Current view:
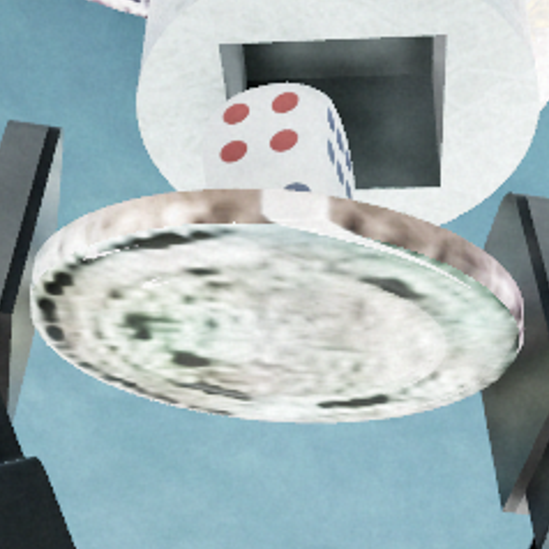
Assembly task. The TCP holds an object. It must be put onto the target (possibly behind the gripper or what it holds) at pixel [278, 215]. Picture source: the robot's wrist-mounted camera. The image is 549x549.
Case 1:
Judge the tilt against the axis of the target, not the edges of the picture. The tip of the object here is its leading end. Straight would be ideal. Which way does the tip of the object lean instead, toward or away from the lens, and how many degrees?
Toward the lens, 11.4°
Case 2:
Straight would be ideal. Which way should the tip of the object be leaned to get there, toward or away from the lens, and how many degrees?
Away from the lens, 11.4°
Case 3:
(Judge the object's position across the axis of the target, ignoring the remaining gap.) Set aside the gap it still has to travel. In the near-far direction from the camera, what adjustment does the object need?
Move it farther from the camera.
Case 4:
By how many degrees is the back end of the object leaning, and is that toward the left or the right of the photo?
2.3°, toward the left.
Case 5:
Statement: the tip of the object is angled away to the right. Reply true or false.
true
